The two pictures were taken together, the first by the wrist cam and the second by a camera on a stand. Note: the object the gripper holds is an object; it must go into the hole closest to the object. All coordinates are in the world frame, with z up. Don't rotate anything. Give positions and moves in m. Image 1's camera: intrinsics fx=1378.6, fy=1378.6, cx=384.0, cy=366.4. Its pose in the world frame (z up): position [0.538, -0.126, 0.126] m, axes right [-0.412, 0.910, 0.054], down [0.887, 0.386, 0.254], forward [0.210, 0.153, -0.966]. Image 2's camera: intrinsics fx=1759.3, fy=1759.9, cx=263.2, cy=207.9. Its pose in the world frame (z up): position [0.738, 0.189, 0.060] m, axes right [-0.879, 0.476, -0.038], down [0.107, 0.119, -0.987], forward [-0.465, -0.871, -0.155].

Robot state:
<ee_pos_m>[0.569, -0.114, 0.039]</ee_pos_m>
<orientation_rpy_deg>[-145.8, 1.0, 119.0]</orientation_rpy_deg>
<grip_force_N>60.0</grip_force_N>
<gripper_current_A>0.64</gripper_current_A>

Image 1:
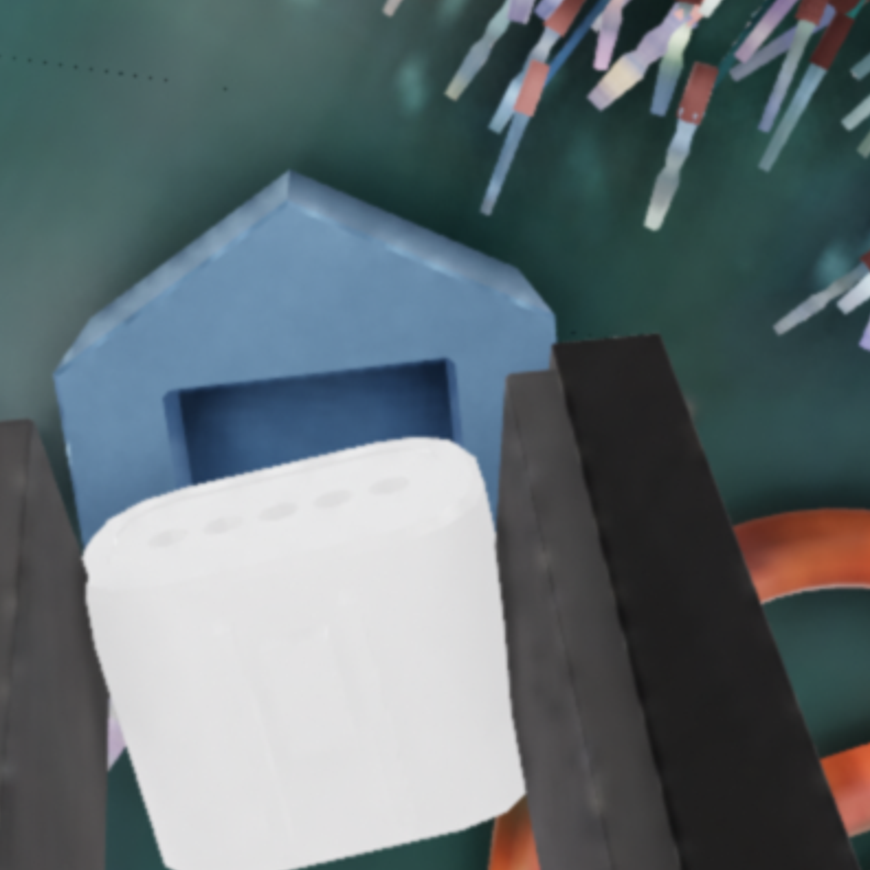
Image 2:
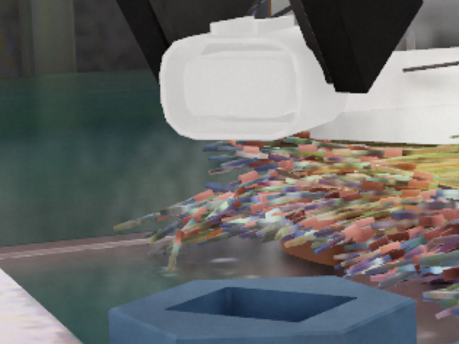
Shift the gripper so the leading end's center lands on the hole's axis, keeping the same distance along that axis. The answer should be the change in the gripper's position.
[0.002, 0.002, 0.000]
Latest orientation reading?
[-145.8, 1.0, 119.0]
